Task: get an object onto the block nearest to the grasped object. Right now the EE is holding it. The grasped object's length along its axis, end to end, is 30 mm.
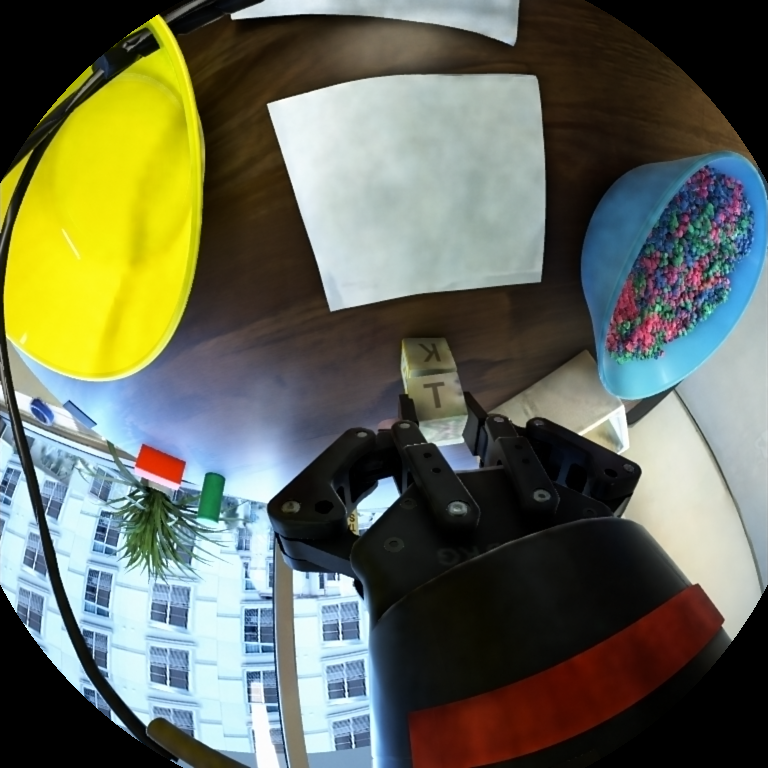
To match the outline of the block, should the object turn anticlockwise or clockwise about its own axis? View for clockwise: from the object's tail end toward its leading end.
clockwise
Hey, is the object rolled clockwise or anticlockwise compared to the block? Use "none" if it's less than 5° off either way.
anticlockwise
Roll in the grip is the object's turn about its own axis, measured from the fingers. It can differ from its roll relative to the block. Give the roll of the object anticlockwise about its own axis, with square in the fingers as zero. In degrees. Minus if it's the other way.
8
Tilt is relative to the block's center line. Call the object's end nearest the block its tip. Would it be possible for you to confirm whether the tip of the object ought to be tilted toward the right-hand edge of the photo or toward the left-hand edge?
It ought to be tilted toward the left-hand edge.
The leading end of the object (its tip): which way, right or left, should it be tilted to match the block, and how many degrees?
Left, 3°
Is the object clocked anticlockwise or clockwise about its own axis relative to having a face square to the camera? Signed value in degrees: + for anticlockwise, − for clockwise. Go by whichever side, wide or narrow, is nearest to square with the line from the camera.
-6
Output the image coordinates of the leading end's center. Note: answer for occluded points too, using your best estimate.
(432, 390)
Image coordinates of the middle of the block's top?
(431, 385)
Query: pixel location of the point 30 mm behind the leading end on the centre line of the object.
(439, 432)
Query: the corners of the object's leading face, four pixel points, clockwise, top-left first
(405, 377), (457, 370), (455, 402), (409, 408)
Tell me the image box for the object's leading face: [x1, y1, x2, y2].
[405, 370, 457, 408]
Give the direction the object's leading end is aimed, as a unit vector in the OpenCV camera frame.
[-0.04, -0.75, 0.66]
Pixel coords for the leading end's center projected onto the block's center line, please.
(433, 392)
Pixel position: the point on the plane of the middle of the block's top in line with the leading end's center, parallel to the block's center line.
(430, 383)
